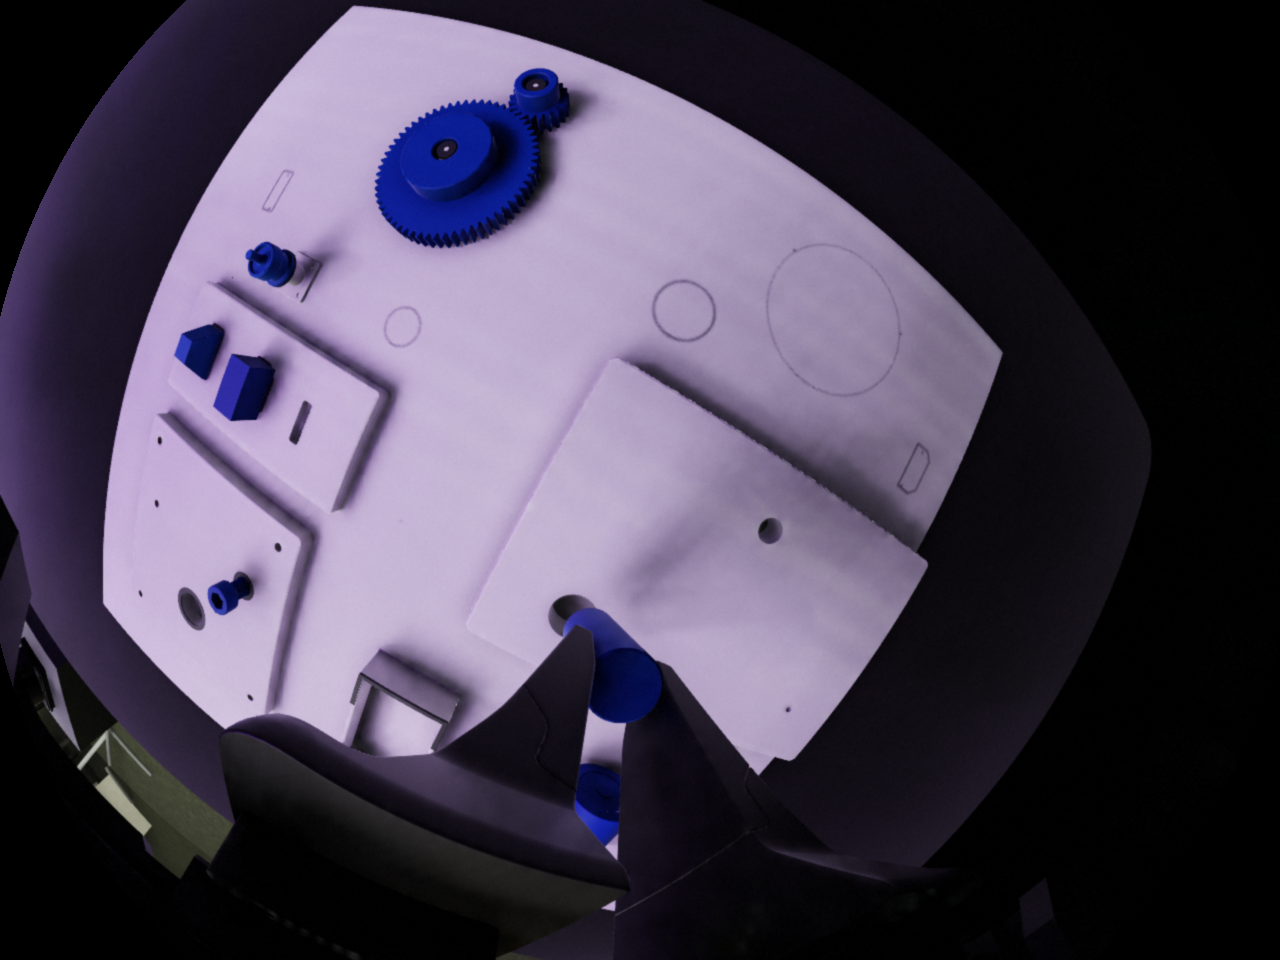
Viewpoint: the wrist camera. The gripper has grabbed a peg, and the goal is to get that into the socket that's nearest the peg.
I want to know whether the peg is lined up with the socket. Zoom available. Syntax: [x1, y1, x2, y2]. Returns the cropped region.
[510, 540, 790, 820]
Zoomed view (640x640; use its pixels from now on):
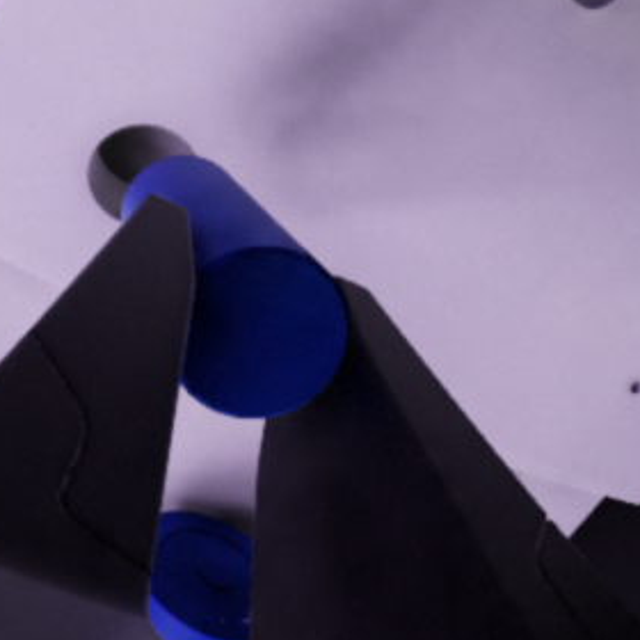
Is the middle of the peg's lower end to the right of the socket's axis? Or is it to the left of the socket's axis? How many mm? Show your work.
Leading end at (182, 214), socket at (145, 177)
Gap along the axis ≈ 18.6 mm
Pushed straight in, it lands at (183, 157)
Its miss has a component of 36.8 px to the right
Scale that way ≈ 6.8 px/mm
Offset = 36.8 / 6.8 = 5.4 mm
Final answer: 5.4 mm right
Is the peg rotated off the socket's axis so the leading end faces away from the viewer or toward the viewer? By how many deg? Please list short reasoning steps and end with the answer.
Leading end at (182, 214)
30 mm back along its center line: (222, 276)
If it were straight, that would be at (182, 341)
The difference has a component of 60.6 px toward the viewer
At about 7.98 px/mm, that's 60.6 / 7.98 = 7.6 mm
Its back end leans asin(7.6 / 30) = 15° that way, so its leading end points away from the viewer
Final answer: 15 degrees away
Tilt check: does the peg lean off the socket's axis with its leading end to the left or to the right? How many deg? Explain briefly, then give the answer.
Leading end at (182, 214)
30 mm back along its center line: (222, 276)
If it were straight, that would be at (182, 341)
The difference has a component of 36.4 px to the right
At about 9.72 px/mm, that's 36.4 / 9.72 = 3.7 mm
Its back end leans asin(3.7 / 30) = 7° that way, so its leading end points to the left
Final answer: 7 degrees left
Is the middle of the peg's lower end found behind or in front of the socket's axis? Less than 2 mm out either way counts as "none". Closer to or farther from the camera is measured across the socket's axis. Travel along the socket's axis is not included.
In front
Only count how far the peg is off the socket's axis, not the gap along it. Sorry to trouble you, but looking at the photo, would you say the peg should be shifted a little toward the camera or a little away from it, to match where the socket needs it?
away
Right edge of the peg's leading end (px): (243, 215)
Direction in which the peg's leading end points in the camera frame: [-0.24, 0.11, 0.96]
